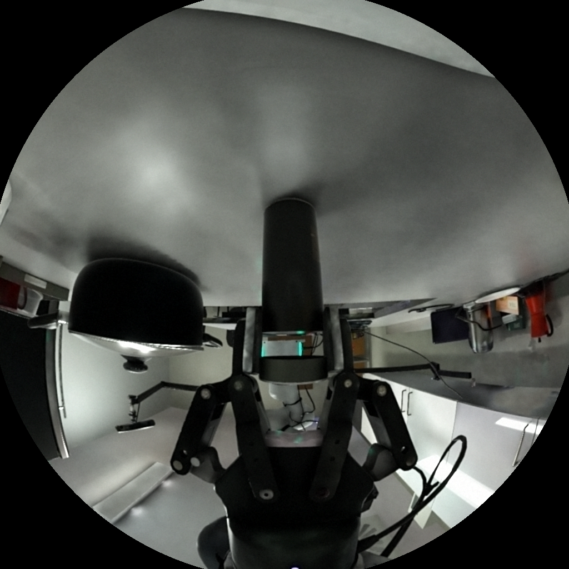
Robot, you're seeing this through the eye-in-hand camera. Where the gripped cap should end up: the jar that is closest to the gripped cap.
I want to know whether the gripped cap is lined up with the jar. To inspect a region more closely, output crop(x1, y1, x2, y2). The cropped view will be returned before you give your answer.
crop(220, 290, 360, 430)
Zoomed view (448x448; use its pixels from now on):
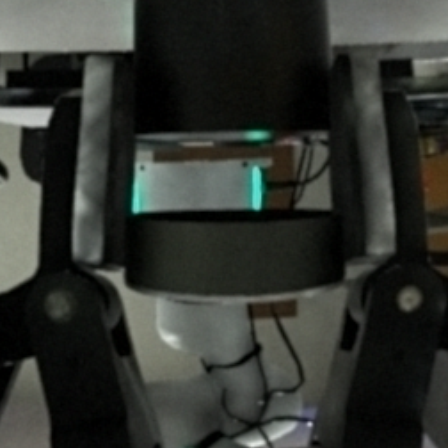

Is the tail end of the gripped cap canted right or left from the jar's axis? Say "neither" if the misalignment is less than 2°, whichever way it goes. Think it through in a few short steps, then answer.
Leading end at [234, 214]
10 mm back along its center line: [234, 267]
If it were straight, that would be at [235, 267]
The difference has a component of 0.6 px left
At about 5.48 px/mm, that's 0.6 / 5.48 = 0.1 mm
Its tail end leans asin(0.1 / 10) = 1° that way, so its leading end points right
Answer: neither

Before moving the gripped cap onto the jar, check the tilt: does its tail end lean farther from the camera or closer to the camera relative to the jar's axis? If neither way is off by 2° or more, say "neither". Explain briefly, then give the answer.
If it were straight, the gripped cap would be seen about 95° from end-on
It's seen about 94° from end-on
Its tail end leans 95 - 94 = 1° closer to the camera, so its leading end points farther from the camera
Answer: neither
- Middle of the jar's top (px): [234, 136]
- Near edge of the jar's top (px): [234, 132]
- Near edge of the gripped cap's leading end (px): [234, 222]
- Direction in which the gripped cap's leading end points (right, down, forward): [-0.01, -0.96, 0.29]
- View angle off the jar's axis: 88°
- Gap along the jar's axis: 14.8 mm
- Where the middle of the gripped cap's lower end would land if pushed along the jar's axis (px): [232, 135]
